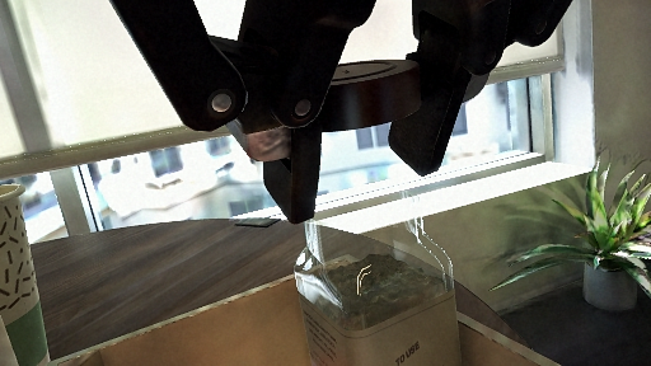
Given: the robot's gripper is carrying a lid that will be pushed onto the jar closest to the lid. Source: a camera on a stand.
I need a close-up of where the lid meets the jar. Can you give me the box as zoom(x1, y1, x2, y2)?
zoom(230, 60, 450, 280)
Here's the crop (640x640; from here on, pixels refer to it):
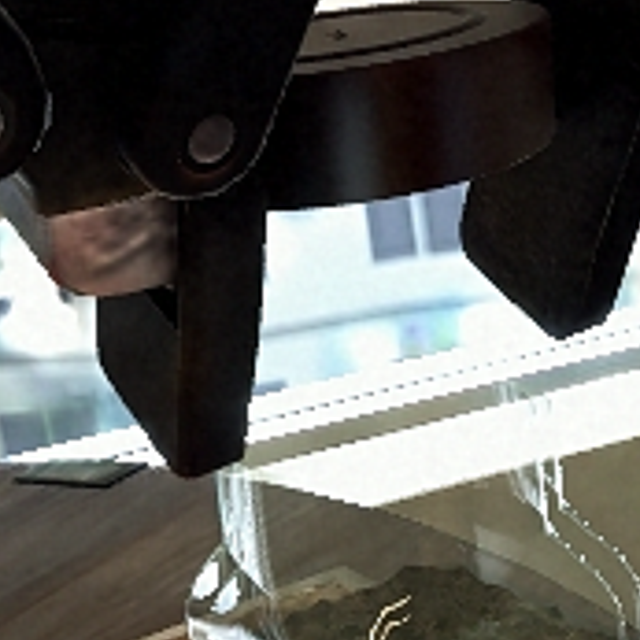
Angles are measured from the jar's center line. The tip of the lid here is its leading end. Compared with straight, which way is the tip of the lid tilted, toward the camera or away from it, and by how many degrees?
Away from the camera, 8°
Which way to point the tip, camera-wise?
Toward the camera.
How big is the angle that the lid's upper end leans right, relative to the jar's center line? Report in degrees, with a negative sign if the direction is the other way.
1
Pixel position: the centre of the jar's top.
(378, 422)
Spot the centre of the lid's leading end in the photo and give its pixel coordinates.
(346, 151)
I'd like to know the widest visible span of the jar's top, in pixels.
346 px
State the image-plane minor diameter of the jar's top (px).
99 px
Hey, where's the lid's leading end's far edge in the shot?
(340, 111)
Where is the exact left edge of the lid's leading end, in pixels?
(142, 178)
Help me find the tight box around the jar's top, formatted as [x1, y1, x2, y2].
[209, 374, 552, 483]
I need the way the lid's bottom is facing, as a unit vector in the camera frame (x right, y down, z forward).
[0.14, 0.92, 0.37]
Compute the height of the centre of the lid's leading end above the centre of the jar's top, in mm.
30 mm
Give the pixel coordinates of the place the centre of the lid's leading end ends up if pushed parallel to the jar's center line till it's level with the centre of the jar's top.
(384, 421)
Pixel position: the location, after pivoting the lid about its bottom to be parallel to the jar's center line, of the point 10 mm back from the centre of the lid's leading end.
(332, 56)
